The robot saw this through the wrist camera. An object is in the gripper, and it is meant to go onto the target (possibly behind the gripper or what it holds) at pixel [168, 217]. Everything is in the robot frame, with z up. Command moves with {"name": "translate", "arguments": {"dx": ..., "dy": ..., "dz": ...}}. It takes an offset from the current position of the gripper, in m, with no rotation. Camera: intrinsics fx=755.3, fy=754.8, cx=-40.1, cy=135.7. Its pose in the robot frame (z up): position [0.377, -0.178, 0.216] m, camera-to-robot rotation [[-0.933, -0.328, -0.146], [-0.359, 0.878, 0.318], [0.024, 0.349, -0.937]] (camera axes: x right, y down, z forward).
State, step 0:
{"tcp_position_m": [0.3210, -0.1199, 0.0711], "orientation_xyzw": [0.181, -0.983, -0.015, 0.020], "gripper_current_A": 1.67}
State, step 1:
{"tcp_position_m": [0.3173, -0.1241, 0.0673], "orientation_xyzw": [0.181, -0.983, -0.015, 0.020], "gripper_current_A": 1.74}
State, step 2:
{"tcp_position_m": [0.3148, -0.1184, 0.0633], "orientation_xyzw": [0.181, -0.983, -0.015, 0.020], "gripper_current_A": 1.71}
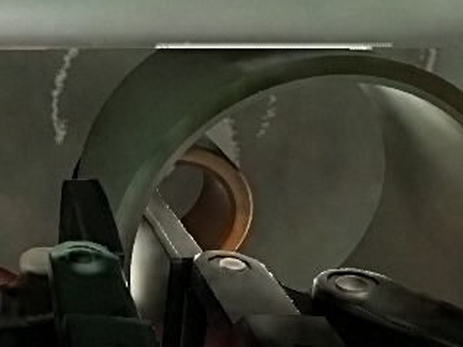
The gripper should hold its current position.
{"name": "translate", "arguments": {"dx": 0.0000, "dy": 0.0000, "dz": 0.0000}}

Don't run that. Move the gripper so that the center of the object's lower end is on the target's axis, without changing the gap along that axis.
{"name": "translate", "arguments": {"dx": 0.0080, "dy": 0.0184, "dz": 0.0000}}

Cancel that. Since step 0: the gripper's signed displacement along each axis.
[-0.0062, 0.0015, -0.0078]
